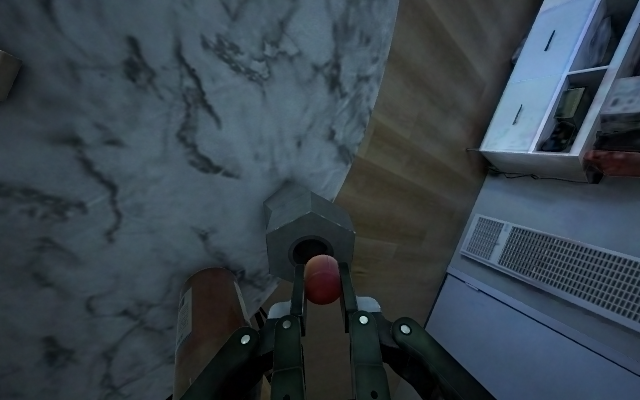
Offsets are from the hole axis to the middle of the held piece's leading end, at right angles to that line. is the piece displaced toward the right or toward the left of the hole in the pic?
toward the right
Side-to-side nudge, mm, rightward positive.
-7.4 mm
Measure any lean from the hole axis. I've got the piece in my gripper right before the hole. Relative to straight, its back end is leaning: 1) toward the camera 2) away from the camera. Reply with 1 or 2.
1
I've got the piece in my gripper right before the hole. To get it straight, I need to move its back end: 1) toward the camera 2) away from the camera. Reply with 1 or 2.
2
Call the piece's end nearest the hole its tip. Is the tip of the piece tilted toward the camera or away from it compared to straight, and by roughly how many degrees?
Away from the camera, 8.5°
